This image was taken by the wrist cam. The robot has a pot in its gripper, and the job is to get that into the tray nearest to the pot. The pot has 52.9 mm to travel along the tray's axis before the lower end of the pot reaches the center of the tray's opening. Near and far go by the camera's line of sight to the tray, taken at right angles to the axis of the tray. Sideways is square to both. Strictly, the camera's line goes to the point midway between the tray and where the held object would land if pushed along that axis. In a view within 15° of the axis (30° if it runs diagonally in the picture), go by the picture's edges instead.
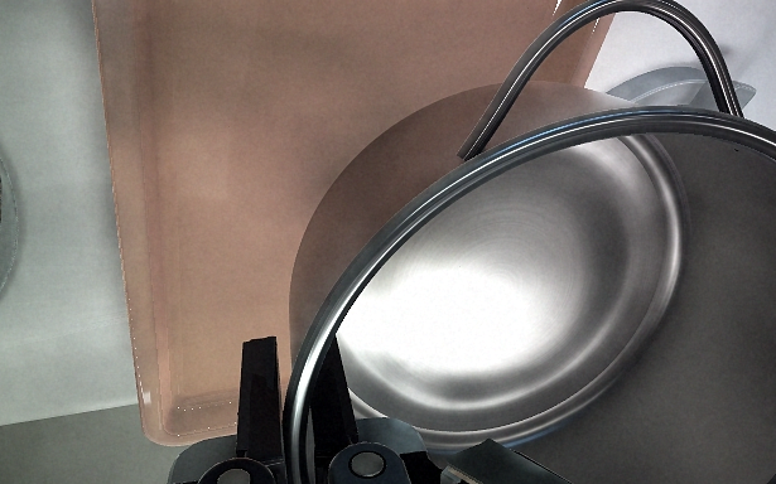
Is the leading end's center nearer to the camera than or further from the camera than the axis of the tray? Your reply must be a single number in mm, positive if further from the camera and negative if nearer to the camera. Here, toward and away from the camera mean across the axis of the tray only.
-10.3

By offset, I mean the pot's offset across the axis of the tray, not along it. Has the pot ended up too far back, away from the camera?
No

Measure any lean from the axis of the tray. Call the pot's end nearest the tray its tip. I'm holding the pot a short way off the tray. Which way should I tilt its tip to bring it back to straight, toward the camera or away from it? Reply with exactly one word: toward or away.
toward

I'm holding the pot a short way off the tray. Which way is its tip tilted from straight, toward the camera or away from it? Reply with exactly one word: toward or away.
away

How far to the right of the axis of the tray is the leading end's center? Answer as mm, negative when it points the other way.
26.0

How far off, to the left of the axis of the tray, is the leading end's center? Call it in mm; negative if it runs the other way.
-26.0

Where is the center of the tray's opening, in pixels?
(357, 233)

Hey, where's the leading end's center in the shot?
(494, 286)

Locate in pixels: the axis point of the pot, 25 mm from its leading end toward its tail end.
(532, 335)

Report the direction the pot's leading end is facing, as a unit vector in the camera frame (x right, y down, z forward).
[-0.19, -0.42, 0.89]
